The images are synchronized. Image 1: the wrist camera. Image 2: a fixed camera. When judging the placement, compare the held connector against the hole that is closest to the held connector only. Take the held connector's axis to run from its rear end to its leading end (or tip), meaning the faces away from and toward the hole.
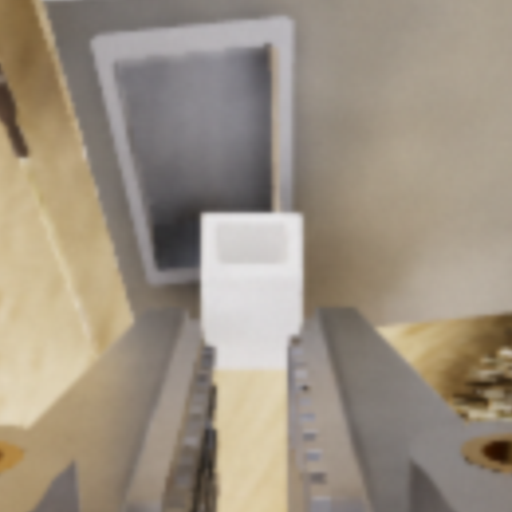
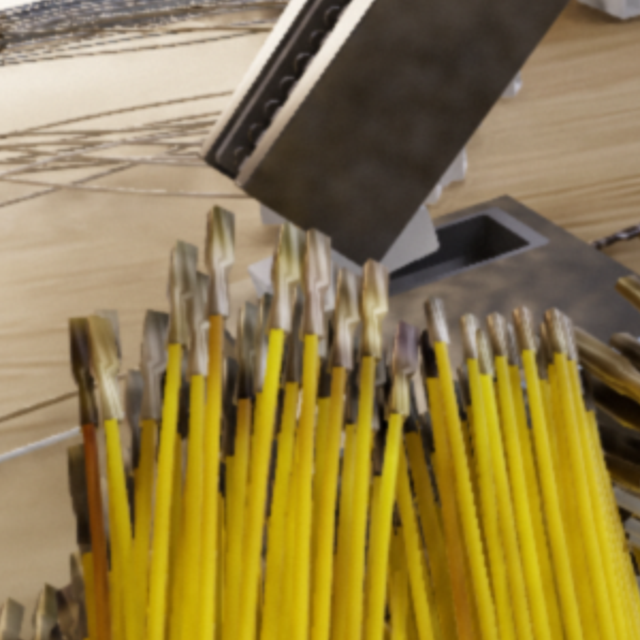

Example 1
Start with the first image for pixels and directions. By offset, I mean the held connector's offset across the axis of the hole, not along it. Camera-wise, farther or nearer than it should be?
Farther

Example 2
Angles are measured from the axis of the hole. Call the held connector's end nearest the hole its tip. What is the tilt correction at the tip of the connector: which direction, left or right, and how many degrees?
Left, 6.4°

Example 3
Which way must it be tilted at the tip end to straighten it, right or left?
left

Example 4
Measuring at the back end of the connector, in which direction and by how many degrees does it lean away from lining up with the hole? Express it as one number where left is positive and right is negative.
+6.4°

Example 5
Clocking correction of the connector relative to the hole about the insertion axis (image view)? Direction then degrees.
CCW 1.6 deg

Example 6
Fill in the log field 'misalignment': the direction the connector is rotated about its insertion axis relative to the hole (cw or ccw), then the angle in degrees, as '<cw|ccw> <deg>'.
cw 1.6

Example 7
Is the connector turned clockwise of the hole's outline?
Yes.

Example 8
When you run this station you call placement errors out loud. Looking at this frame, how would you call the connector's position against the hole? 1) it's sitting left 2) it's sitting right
2

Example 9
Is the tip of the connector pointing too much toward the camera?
Yes

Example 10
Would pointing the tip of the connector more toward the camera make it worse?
Yes

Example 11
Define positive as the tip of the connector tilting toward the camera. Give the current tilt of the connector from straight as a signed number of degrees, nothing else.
8.3
